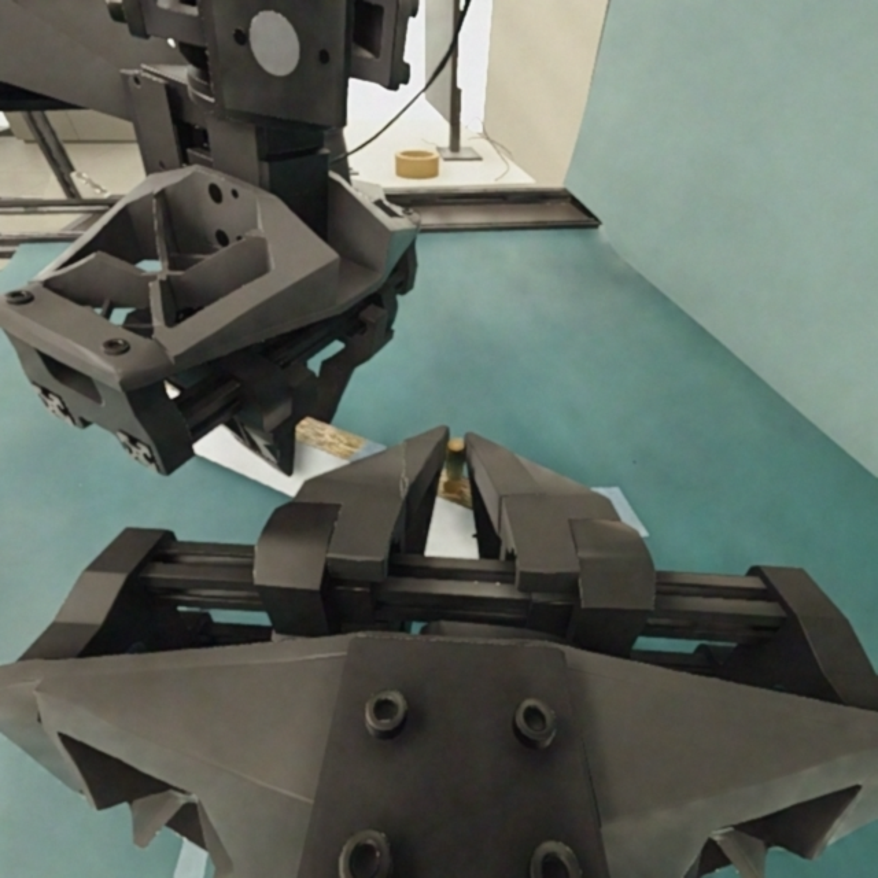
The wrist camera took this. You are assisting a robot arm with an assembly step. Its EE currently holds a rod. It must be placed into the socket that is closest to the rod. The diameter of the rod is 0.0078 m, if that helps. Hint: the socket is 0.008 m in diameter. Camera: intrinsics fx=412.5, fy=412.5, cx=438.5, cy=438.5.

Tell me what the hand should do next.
Swing the rod's top 11° farther from the camera, pivoting on its leading end. Move the rod 0.6 mm left and 3.3 mm closer to the camera. Then slide it straight in.

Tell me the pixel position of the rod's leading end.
(453, 475)

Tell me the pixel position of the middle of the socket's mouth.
(451, 486)

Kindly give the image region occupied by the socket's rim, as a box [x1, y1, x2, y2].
[442, 479, 461, 494]

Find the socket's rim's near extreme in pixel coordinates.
(451, 494)

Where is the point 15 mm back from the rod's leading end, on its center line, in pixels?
(455, 457)

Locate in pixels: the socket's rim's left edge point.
(442, 486)

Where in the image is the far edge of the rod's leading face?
(454, 468)

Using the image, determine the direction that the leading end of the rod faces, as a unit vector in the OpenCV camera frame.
[-0.01, 0.57, 0.82]

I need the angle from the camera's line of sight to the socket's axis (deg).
39

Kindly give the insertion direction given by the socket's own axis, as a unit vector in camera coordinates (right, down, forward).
[-0.02, 0.71, 0.70]

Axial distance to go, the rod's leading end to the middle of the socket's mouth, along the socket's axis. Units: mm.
3.4 mm

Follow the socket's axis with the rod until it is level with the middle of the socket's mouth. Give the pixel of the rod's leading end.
(453, 481)

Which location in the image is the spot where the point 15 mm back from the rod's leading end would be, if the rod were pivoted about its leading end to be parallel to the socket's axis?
(455, 451)
